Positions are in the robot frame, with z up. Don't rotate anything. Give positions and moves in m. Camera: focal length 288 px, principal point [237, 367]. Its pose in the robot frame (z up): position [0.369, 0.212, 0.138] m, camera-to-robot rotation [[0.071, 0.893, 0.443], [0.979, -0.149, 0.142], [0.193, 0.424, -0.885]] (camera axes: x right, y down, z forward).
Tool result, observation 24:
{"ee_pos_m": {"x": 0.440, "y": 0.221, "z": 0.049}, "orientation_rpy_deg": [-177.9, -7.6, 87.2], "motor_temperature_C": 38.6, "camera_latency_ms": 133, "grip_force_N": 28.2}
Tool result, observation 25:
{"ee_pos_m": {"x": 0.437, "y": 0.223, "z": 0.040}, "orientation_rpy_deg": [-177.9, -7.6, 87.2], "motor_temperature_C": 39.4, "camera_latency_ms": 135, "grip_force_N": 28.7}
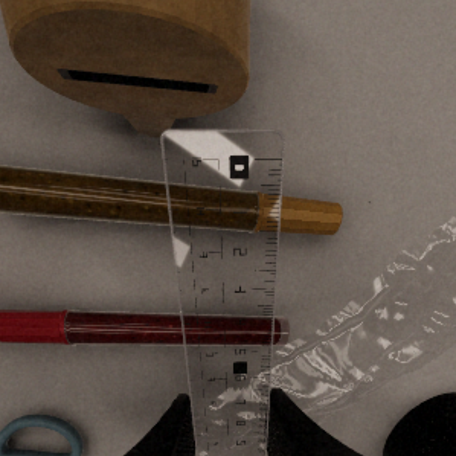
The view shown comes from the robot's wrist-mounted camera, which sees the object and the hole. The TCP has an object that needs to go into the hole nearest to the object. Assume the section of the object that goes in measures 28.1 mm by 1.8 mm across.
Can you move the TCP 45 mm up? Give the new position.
{"x": 0.437, "y": 0.223, "z": 0.085}

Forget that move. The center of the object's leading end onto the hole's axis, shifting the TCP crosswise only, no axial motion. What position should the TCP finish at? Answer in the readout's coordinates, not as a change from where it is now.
{"x": 0.436, "y": 0.206, "z": 0.028}

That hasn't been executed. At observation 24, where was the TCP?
{"x": 0.440, "y": 0.221, "z": 0.049}

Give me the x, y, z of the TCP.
{"x": 0.437, "y": 0.223, "z": 0.040}
